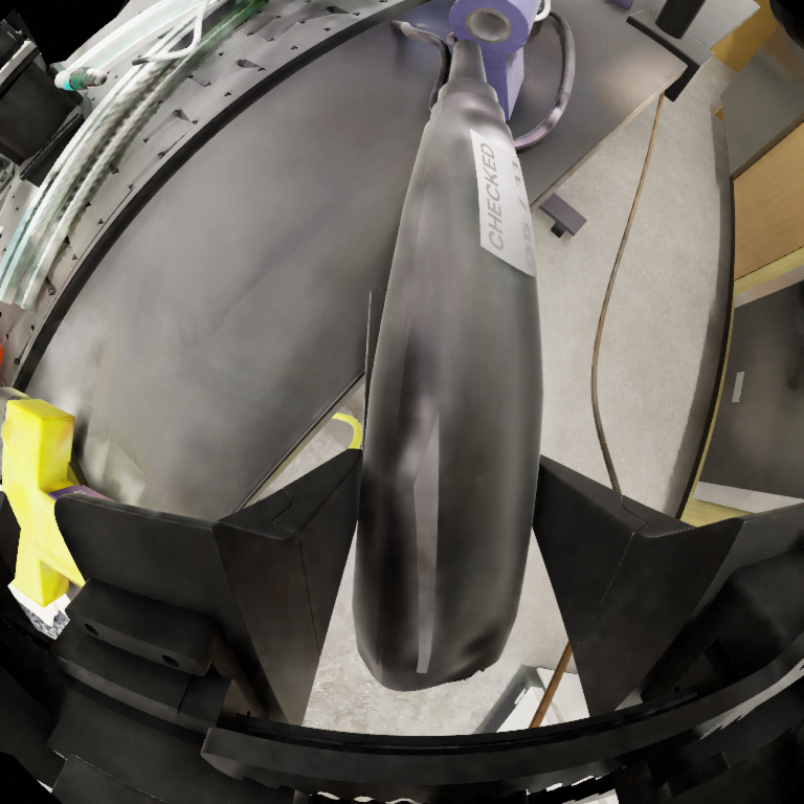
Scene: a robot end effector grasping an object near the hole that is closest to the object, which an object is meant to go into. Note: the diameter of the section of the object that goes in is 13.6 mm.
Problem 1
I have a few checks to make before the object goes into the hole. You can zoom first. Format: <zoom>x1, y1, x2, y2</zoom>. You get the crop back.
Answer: <zoom>380, 0, 530, 150</zoom>
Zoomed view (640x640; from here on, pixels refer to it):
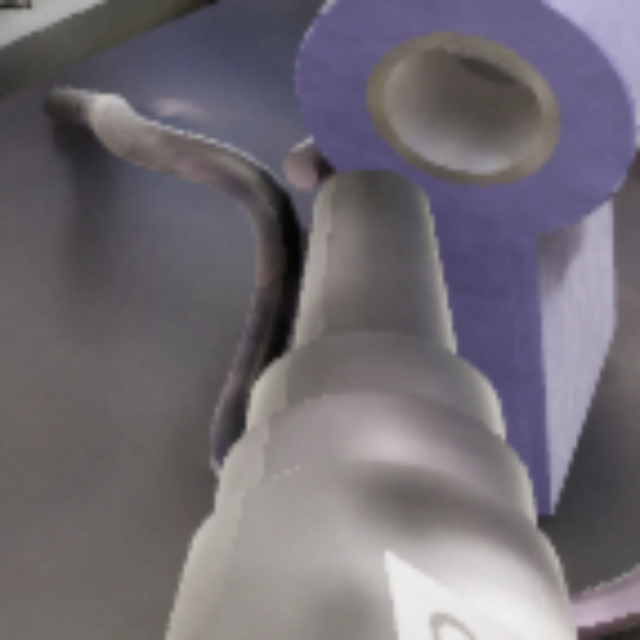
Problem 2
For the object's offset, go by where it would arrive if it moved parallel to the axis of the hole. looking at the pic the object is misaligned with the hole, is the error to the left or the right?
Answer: to the left
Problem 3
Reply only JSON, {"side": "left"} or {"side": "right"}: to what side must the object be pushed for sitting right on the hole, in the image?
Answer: {"side": "right"}
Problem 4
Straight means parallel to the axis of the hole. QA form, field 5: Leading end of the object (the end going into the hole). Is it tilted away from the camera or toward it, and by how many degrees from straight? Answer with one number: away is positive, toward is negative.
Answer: -1.7°
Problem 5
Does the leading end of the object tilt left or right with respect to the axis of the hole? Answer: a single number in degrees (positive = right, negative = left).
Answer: -16.1
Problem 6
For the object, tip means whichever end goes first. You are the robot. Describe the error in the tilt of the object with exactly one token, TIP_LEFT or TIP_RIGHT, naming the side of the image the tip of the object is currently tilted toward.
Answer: TIP_LEFT
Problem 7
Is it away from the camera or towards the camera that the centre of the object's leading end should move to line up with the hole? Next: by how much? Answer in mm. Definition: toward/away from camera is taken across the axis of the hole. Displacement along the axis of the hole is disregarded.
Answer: Towards, 1.2 mm
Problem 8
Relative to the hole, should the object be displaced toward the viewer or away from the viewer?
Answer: Toward the viewer
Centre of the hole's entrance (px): (462, 110)
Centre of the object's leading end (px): (372, 207)
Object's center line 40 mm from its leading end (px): (374, 507)
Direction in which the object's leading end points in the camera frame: [0.07, -1.00, -0.04]
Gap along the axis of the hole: 23.2 mm
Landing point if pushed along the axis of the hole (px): (430, 106)
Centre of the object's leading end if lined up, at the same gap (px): (407, 212)
